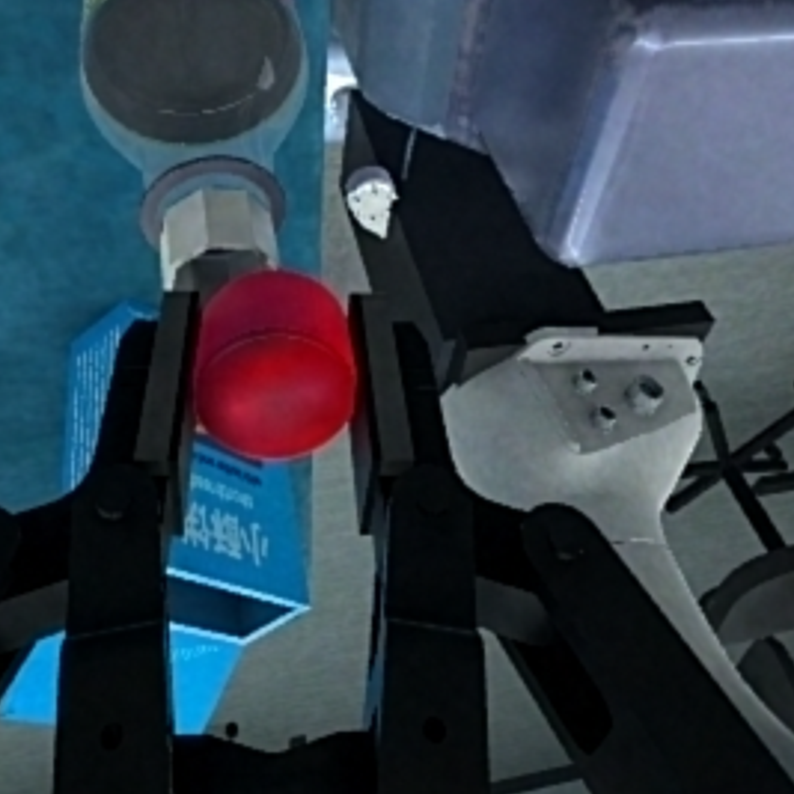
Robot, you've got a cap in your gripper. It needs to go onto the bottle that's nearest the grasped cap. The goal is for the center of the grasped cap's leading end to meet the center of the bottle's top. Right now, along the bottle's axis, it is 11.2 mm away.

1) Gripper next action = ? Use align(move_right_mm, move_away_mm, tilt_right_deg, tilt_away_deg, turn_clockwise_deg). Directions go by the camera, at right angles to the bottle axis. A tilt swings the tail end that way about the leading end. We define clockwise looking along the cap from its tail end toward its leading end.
align(-8.6, -5.3, 6, 19, 0)
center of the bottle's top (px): (222, 282)
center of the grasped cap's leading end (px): (274, 335)
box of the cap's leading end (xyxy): [198, 270, 348, 396]
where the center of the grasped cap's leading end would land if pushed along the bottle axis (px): (266, 292)
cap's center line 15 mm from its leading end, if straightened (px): (285, 401)
